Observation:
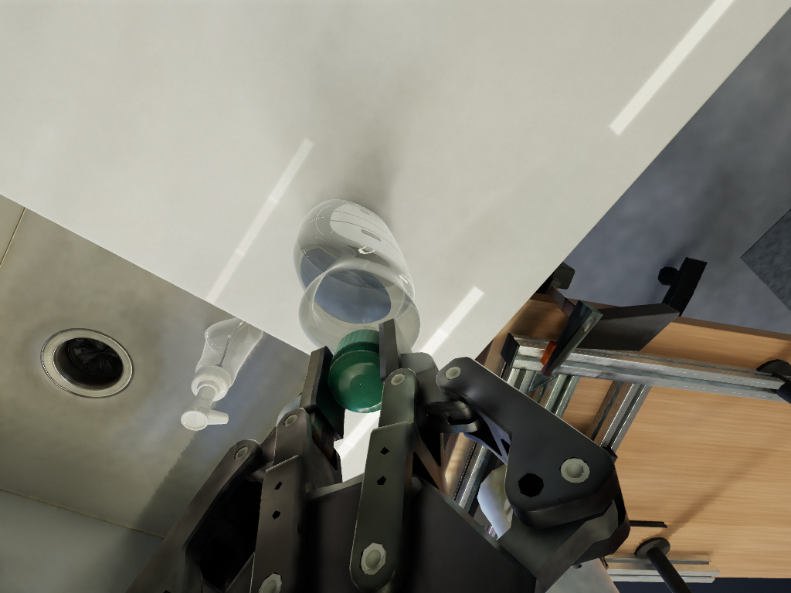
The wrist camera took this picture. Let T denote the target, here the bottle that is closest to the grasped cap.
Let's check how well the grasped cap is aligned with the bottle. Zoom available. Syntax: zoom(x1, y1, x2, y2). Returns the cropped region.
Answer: zoom(320, 300, 430, 410)
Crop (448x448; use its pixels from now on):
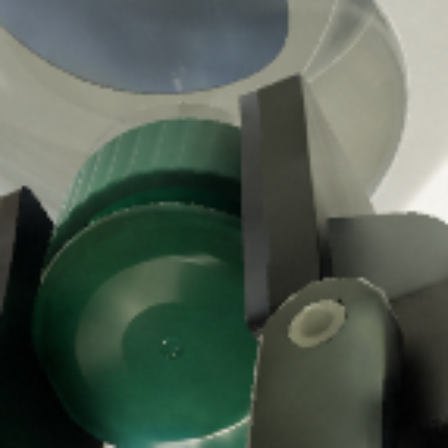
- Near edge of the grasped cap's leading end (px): [179, 116]
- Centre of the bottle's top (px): [180, 188]
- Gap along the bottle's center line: 14.3 mm
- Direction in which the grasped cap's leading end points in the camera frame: [0.03, -0.33, 0.94]
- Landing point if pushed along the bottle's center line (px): [183, 173]
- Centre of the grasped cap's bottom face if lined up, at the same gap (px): [188, 257]

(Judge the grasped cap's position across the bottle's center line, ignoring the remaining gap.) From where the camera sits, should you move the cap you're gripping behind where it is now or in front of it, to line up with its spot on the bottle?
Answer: Behind
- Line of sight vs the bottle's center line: 32 degrees
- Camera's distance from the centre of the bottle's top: 20.0 cm

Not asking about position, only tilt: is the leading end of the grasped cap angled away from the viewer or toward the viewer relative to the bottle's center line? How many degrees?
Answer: Away, 6 degrees

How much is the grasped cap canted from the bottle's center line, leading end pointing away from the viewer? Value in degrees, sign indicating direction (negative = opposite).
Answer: 6
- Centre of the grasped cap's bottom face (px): [192, 241]
